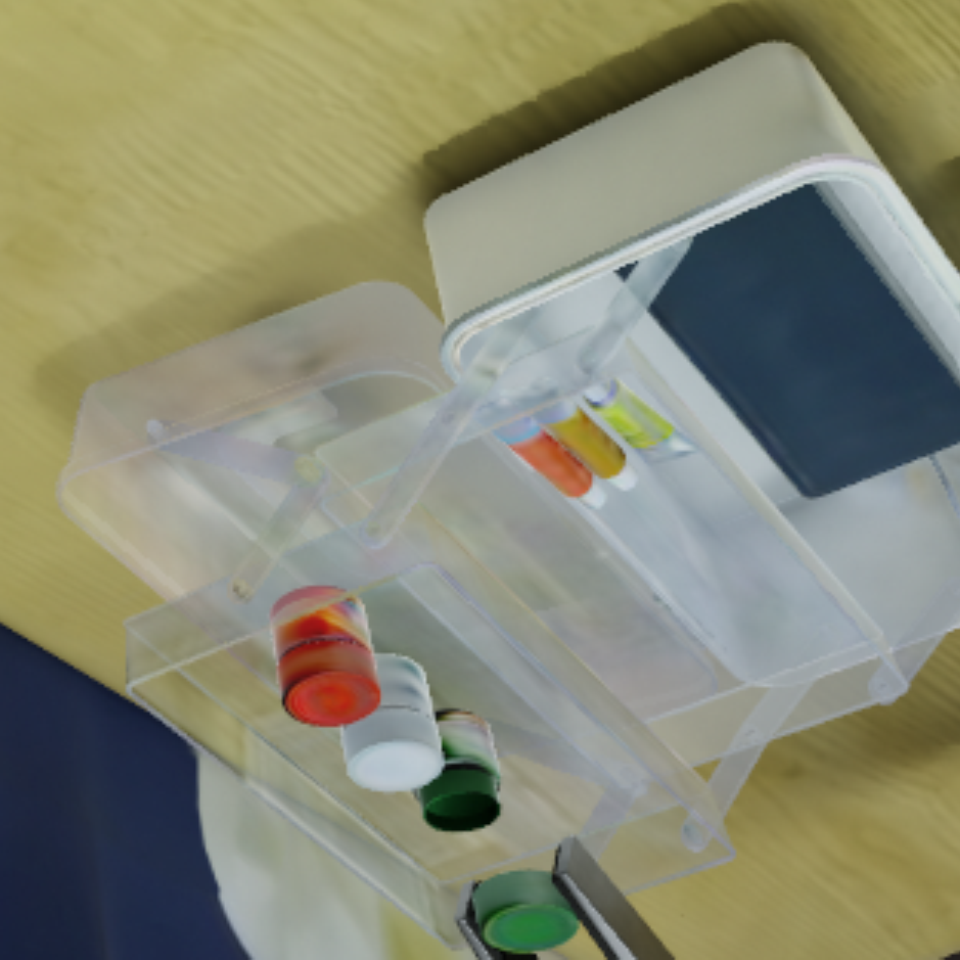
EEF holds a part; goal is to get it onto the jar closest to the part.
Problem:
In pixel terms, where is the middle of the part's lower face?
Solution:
(521, 894)
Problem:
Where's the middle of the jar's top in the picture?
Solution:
(461, 812)
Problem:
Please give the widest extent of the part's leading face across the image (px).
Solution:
99
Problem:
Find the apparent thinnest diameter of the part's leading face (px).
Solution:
50
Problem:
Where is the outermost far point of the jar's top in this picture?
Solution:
(466, 832)
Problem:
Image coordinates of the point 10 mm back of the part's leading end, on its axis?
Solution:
(528, 924)
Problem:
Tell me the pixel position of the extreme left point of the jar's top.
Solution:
(422, 817)
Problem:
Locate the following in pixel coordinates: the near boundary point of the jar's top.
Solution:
(457, 792)
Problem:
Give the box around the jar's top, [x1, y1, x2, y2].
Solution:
[422, 791, 501, 832]
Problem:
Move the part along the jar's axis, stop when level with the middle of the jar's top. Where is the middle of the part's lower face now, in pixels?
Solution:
(501, 809)
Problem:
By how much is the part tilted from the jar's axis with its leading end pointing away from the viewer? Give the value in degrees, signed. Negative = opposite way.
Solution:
+0.9
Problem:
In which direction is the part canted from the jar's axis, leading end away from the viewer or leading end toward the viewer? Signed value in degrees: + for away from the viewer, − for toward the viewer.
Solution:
+0.9
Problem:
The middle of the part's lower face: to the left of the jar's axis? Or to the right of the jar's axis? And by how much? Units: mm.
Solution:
13.9 mm right
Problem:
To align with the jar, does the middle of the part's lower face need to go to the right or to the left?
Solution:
Left
